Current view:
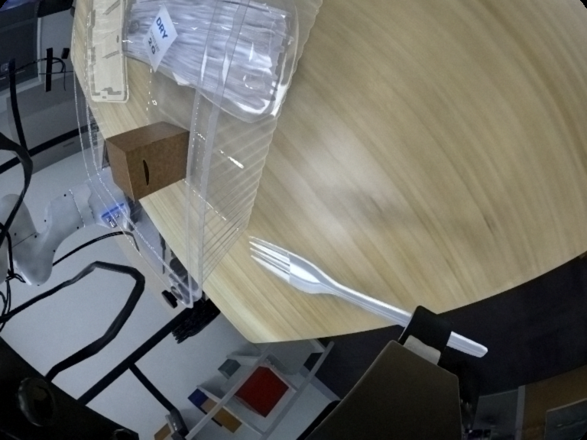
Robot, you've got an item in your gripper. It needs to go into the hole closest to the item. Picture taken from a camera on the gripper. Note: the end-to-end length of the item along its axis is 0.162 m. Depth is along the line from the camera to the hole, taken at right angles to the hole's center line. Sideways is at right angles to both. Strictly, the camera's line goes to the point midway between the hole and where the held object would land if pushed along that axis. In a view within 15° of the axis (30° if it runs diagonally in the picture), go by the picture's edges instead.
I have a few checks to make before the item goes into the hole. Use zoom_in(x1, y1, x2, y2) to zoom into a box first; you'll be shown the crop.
zoom_in(80, 60, 360, 340)
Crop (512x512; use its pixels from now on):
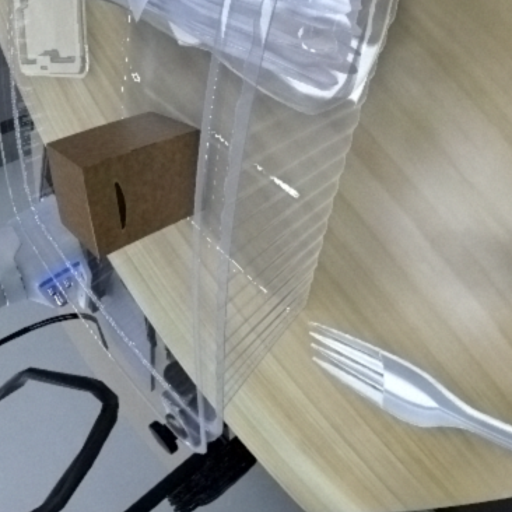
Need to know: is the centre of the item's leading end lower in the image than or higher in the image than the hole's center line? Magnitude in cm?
0.29 cm lower
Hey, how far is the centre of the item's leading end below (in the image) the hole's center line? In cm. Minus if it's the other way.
0.29
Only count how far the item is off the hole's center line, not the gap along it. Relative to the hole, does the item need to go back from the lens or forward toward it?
Forward toward the lens, 16.4 mm.
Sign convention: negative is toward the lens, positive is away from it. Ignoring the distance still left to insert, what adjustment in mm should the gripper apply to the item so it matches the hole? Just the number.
-16.4
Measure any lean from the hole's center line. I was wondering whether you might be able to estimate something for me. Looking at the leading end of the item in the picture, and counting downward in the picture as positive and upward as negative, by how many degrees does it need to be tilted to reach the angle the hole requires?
-3°
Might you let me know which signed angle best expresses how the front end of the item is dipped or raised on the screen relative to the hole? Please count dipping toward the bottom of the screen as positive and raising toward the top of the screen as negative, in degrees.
+3°
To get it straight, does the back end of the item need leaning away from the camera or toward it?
Away from the camera
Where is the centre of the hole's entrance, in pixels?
[121, 205]
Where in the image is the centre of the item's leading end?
[310, 339]
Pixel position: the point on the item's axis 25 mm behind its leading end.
[359, 365]
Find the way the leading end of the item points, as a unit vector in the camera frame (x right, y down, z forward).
[-0.79, -0.31, 0.52]
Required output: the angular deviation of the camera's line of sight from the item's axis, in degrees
52
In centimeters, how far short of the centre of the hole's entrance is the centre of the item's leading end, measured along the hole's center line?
12.61 cm
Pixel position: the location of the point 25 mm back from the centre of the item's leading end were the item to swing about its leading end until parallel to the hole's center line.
[362, 371]
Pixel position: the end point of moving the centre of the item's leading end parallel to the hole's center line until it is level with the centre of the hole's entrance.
[138, 223]
